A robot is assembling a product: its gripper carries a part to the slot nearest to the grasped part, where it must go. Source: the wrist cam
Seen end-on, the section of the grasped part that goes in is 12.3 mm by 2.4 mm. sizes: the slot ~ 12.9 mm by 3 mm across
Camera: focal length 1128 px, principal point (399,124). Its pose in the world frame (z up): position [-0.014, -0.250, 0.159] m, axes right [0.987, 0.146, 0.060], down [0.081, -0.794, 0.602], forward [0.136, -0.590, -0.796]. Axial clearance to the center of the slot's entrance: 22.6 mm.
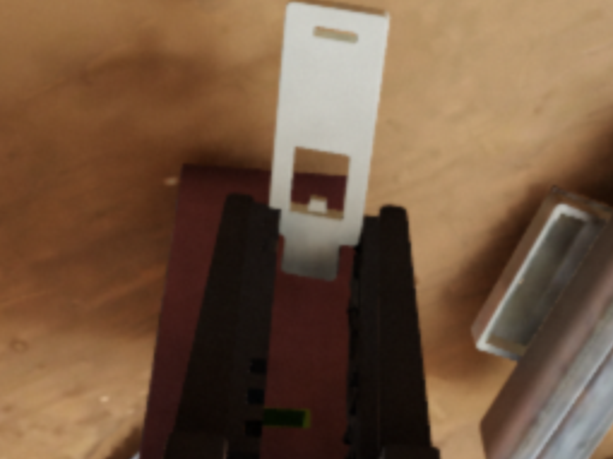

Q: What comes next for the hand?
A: Tilt the part's back end 8° nearer to the camera, pivoting on its leading end. Twist it 11° anticlockwise, as seen from its back end. Shift the part 4 mm to the left and 7 mm nearer to the camera. Then guide it straight in.
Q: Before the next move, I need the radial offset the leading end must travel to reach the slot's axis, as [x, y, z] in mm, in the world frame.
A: [-4.7, 0.0, 6.5]
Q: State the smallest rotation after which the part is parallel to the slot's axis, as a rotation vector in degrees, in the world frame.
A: [8, 0, -1]
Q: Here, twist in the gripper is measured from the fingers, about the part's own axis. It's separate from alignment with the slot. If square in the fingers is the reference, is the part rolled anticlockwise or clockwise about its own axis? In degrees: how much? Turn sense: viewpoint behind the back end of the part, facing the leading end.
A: clockwise, 9°
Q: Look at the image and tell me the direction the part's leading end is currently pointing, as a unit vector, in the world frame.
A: [0.01, -0.99, 0.14]
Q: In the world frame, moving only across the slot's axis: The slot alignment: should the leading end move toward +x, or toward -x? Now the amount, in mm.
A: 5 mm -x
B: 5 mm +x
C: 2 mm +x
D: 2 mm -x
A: A
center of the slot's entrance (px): (260,416)
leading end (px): (309,272)
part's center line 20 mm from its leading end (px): (323,144)
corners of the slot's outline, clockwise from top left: (215,405), (305,410), (305,427), (213,423)
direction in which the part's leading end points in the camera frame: [-0.13, 0.87, 0.47]
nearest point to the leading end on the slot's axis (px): (272,305)
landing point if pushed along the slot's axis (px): (294,382)
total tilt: 8°
